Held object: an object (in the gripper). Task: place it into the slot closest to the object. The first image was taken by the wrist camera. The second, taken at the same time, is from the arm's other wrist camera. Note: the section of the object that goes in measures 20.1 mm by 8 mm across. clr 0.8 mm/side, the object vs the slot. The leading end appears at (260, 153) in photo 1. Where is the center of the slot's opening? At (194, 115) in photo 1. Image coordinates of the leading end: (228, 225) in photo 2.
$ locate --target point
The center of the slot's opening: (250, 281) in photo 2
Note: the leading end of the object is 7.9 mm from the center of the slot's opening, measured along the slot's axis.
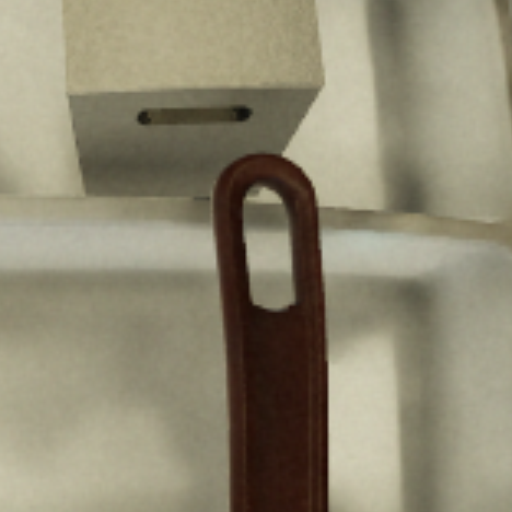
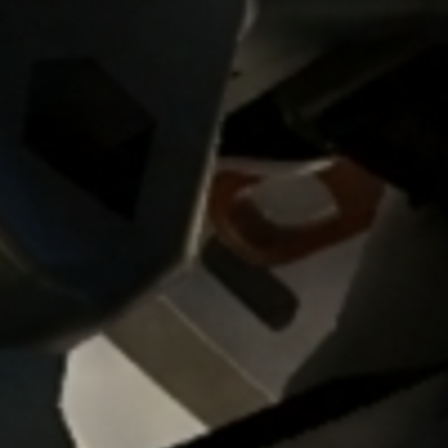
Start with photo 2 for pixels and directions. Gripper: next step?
Roll the object 8 degrees counterclockwise, as seen from its tail end. Shift the object 0.0105 m down in the image and 0.0055 m away from the camera. Then guide it straight in.
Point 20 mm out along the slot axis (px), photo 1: (201, 217)
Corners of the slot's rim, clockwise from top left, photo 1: (136, 109), (255, 106), (248, 122), (135, 126)
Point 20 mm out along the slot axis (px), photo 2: (318, 258)
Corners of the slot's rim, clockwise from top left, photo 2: (220, 221), (304, 302), (281, 340), (193, 257)
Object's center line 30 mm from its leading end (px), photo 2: (337, 180)
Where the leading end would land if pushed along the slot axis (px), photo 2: (203, 235)
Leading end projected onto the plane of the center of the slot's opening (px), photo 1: (257, 114)
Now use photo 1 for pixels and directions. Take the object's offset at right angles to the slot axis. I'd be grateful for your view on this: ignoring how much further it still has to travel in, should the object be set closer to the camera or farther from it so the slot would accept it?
closer
